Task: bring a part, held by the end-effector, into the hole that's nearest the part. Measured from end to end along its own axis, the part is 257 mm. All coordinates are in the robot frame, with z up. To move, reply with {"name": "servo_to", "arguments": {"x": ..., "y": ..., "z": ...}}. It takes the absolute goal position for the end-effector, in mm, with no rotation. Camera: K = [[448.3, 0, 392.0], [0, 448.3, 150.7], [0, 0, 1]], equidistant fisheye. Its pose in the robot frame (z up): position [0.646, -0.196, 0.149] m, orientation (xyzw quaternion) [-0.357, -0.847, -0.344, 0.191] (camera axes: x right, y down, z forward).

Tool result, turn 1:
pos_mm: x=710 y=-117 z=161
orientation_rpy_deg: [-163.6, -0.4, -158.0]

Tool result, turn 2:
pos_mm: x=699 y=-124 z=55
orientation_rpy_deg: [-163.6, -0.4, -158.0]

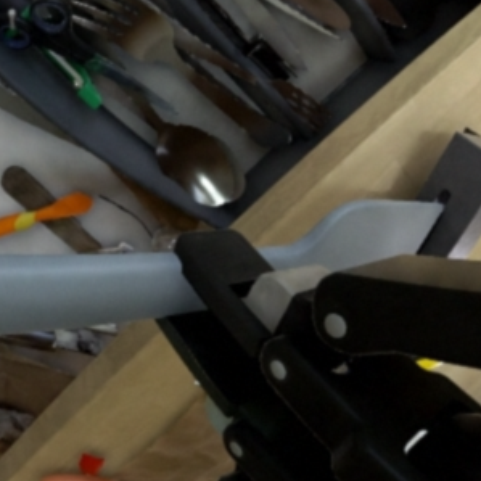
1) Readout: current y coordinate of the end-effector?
-124 mm
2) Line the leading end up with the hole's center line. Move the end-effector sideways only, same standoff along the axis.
{"name": "servo_to", "arguments": {"x": 698, "y": -125, "z": 53}}
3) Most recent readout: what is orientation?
[-163.6, -0.4, -158.0]
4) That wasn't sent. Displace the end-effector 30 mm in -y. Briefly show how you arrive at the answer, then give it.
Now at x=699 y=-124 z=55
Move by x=0 y=-30 z=0
x: 699 + 0 = 699
y: -124 - 30 = -154
z: 55 + 0 = 55
So: {"name": "servo_to", "arguments": {"x": 699, "y": -154, "z": 55}}
